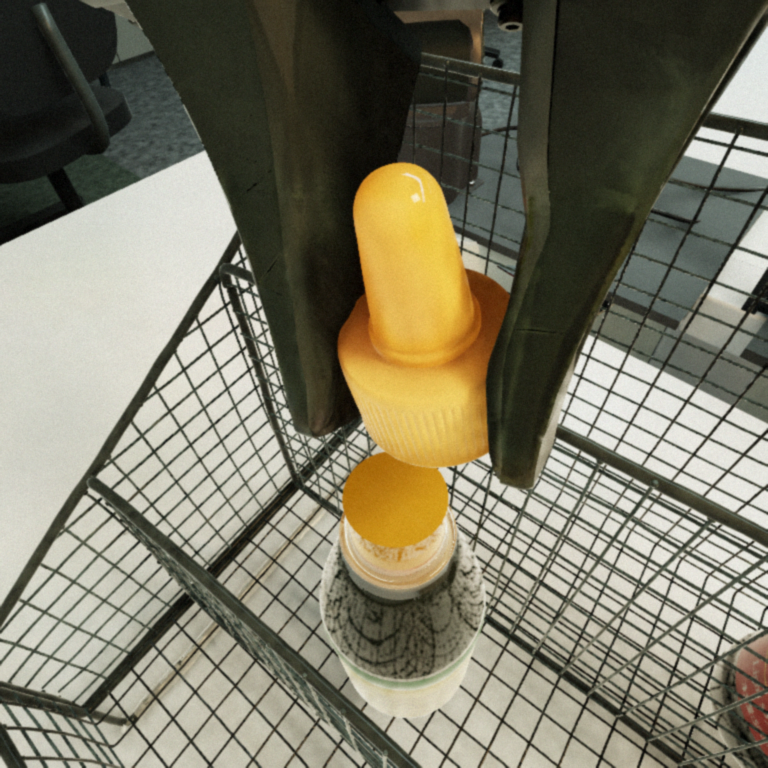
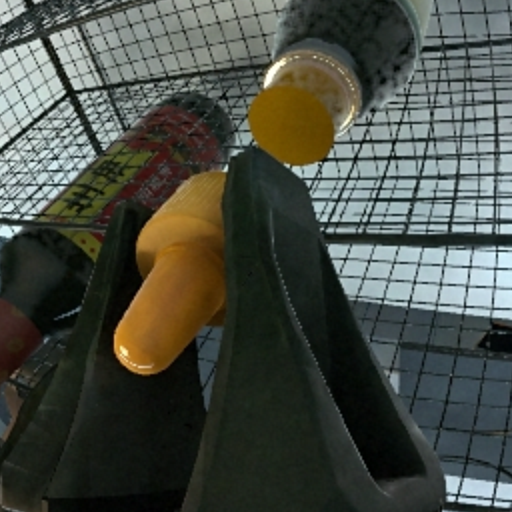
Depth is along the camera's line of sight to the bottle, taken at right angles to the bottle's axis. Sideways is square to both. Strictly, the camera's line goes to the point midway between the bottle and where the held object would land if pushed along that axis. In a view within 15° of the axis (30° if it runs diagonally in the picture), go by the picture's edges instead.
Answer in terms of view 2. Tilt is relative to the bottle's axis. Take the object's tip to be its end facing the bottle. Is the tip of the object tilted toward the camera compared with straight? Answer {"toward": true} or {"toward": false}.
{"toward": false}
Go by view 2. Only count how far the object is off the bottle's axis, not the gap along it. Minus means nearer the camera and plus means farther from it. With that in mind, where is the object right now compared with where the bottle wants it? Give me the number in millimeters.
+10.2 mm
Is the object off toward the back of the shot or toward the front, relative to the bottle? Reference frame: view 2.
Toward the back
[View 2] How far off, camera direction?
10.2 mm too far from the camera.
